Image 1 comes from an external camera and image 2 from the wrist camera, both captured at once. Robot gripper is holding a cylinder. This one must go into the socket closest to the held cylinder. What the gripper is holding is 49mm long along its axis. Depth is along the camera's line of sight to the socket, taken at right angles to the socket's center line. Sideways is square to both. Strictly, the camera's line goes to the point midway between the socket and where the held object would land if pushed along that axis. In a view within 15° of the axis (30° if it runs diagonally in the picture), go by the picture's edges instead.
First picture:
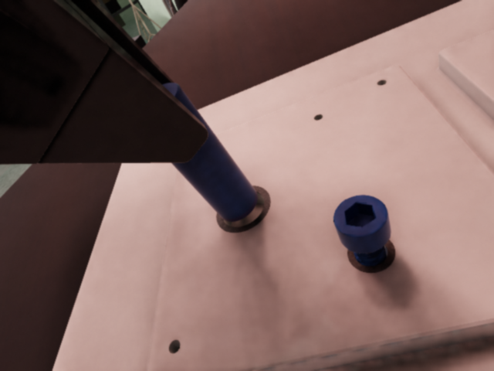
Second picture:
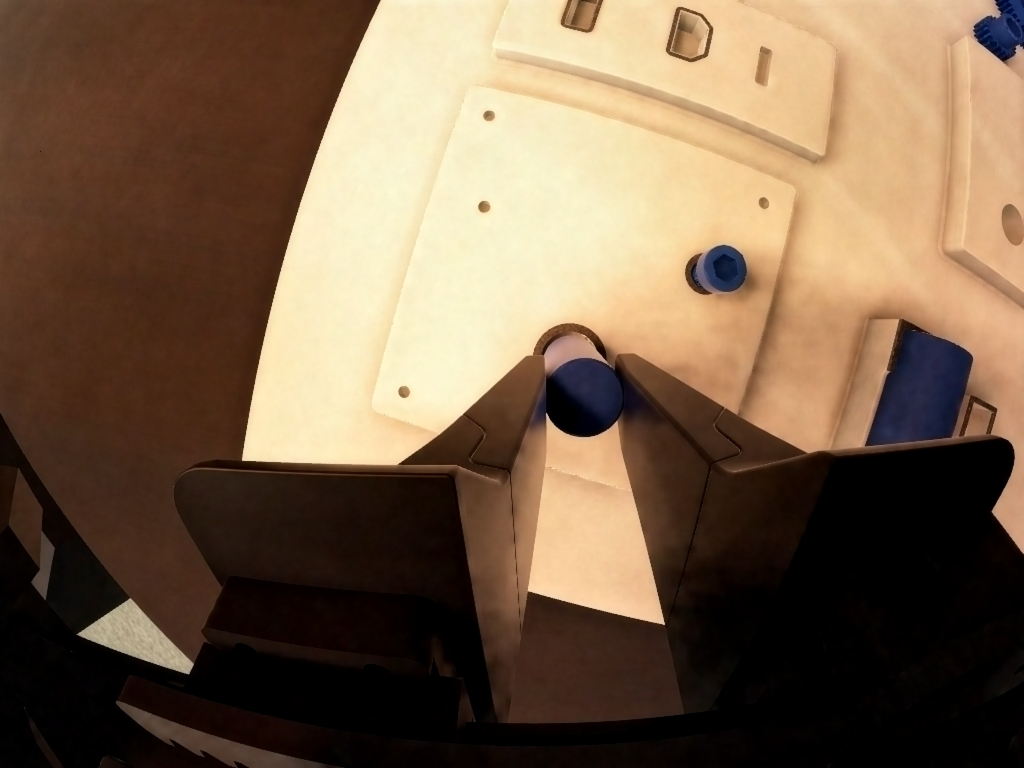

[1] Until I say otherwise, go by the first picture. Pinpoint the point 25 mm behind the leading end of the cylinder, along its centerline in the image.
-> (202,159)
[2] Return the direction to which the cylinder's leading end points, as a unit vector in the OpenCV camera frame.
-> [0.45, 0.60, 0.66]
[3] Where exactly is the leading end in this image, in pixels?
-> (238,203)
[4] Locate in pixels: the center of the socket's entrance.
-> (242,208)
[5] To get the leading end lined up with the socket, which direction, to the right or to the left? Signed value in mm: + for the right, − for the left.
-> 0.5
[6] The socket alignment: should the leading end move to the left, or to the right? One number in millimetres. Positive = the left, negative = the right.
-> -0.5
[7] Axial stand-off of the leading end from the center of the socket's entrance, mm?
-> 3.0 mm
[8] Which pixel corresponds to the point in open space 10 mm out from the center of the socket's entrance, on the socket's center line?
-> (231,190)
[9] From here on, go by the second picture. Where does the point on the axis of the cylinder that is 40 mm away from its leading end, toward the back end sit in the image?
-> (581,389)
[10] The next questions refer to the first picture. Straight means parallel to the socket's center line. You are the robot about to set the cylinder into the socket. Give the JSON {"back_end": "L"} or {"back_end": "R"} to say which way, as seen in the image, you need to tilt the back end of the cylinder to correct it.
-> {"back_end": "R"}
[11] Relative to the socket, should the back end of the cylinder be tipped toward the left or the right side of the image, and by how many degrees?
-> Toward the right side, 4 degrees
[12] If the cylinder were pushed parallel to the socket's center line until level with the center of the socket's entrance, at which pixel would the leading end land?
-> (241,208)
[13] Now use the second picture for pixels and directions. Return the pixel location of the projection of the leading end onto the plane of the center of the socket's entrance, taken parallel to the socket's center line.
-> (570,362)
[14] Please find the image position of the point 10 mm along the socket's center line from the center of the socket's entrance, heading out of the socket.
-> (571,362)
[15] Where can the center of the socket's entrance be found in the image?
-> (569,360)
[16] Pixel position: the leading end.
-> (570,362)
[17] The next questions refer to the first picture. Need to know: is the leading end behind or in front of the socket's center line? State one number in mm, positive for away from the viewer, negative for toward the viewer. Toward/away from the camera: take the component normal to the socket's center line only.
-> -0.1
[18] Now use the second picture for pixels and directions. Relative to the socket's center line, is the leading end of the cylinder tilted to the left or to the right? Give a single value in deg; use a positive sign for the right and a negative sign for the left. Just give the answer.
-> -1
